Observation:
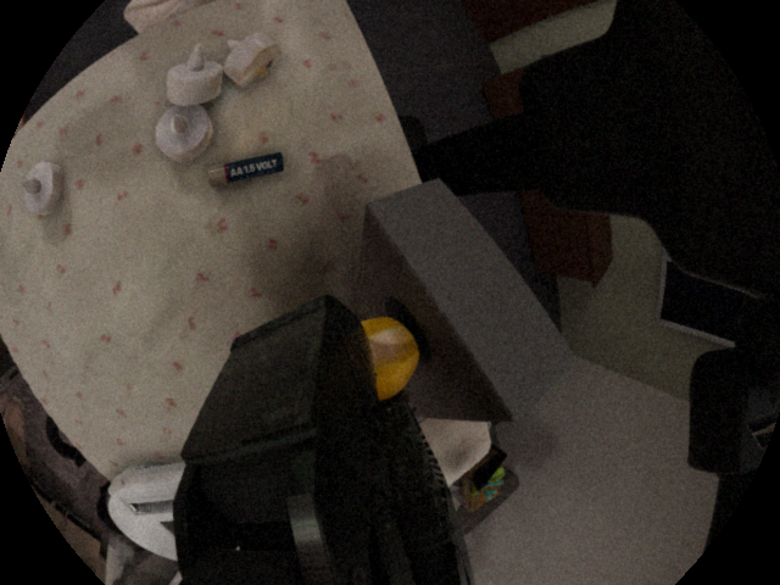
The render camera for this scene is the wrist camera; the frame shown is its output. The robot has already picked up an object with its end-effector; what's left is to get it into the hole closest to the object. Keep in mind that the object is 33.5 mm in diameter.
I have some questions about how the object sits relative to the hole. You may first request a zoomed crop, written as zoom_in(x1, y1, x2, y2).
zoom_in(360, 260, 530, 430)
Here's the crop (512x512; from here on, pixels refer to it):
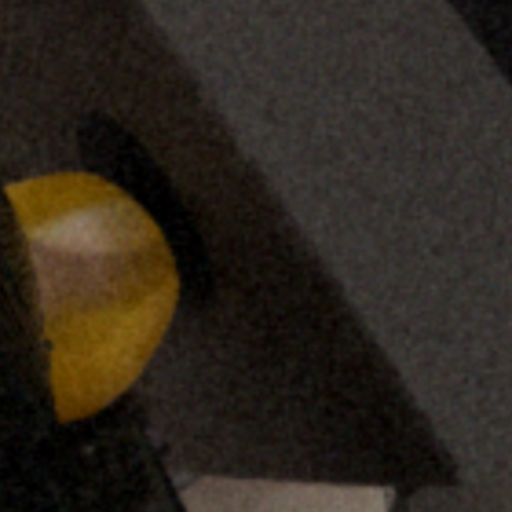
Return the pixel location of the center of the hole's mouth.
(141, 216)
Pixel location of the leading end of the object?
(142, 227)
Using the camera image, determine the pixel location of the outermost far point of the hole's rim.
(113, 233)
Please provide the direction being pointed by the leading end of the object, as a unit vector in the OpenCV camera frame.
[0.78, -0.53, 0.33]
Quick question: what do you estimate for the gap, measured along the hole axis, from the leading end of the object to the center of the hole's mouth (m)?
0.0040 m
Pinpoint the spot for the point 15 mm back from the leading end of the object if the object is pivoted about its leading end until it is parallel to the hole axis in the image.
(54, 279)
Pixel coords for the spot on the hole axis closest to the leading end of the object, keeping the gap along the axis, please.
(120, 229)
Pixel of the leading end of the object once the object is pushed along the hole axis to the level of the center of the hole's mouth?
(164, 213)
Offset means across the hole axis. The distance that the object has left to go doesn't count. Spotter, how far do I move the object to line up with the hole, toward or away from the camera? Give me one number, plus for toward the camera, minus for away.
-10.0 mm
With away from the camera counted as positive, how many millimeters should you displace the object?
10.0 mm
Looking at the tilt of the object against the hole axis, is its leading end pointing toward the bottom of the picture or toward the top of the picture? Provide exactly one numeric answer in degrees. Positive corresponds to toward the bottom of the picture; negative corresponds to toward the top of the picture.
-6
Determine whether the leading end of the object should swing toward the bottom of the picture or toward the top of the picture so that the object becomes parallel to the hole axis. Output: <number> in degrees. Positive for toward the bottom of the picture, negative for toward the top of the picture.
6
